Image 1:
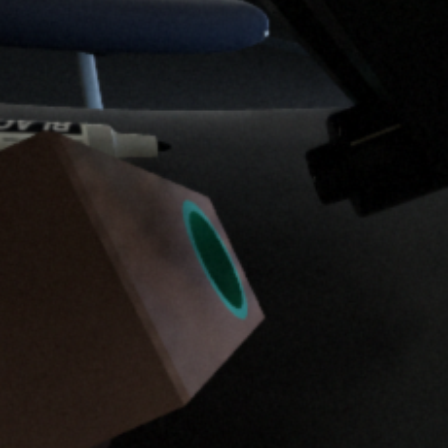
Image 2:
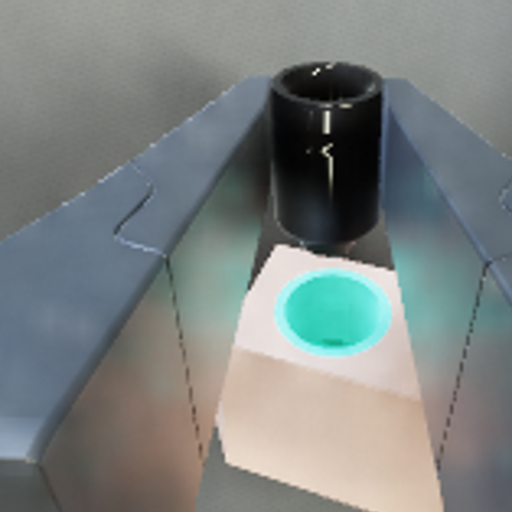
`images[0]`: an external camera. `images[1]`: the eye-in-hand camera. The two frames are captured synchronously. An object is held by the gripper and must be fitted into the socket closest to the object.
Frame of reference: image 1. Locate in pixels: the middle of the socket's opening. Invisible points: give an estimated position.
[217, 260]
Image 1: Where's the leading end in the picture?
[313, 180]
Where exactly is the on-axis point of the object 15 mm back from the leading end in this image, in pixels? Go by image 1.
[396, 150]
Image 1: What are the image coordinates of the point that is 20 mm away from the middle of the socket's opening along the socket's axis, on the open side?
[323, 213]
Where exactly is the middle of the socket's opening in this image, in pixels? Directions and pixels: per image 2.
[332, 309]
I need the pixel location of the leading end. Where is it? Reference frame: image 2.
[327, 241]
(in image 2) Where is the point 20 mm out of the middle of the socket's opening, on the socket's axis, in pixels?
[334, 224]
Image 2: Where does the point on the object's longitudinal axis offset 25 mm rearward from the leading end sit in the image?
[327, 107]
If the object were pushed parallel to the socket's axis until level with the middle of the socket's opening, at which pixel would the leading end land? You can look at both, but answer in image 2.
[326, 332]
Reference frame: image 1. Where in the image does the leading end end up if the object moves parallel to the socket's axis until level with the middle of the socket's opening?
[202, 229]
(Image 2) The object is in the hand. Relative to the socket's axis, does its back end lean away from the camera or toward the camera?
Away
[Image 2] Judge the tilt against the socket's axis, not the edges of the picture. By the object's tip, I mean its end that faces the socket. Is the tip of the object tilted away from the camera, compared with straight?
No
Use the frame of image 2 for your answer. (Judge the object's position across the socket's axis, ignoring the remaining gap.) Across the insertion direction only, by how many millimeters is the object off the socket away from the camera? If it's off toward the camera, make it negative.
-5.7 mm
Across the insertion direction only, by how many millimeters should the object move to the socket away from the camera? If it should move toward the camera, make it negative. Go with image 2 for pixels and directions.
+5.7 mm
